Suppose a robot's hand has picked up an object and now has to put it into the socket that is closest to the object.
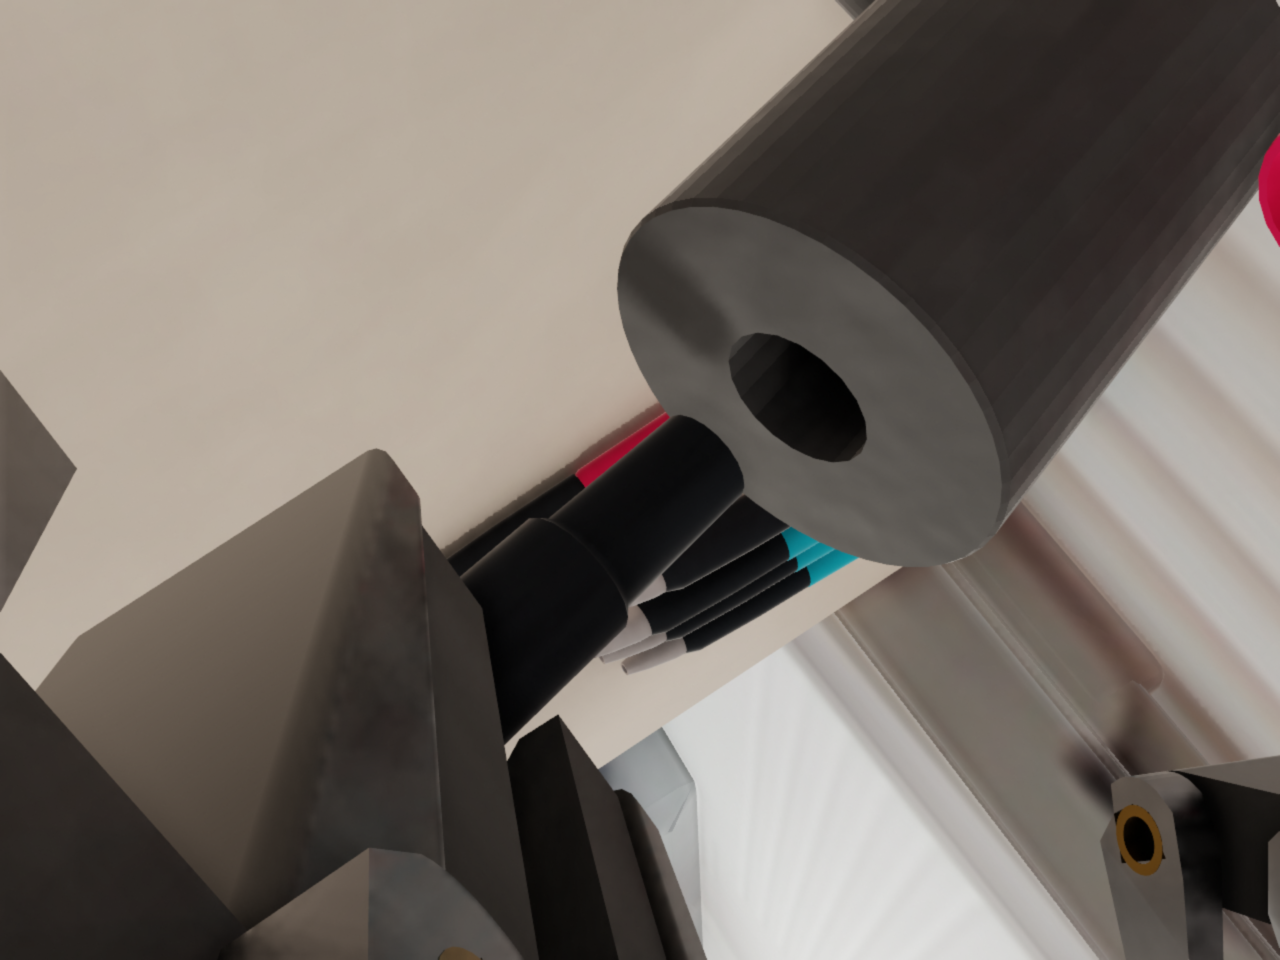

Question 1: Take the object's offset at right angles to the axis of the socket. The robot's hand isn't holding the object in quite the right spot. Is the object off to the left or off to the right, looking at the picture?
It's off to the left.
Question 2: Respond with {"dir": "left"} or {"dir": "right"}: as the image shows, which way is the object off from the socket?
{"dir": "left"}
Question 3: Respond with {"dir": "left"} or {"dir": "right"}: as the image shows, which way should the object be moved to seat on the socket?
{"dir": "right"}
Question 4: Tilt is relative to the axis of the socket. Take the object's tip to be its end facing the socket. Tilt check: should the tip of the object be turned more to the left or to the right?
left
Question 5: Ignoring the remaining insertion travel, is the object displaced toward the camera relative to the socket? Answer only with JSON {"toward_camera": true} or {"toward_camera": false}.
{"toward_camera": false}
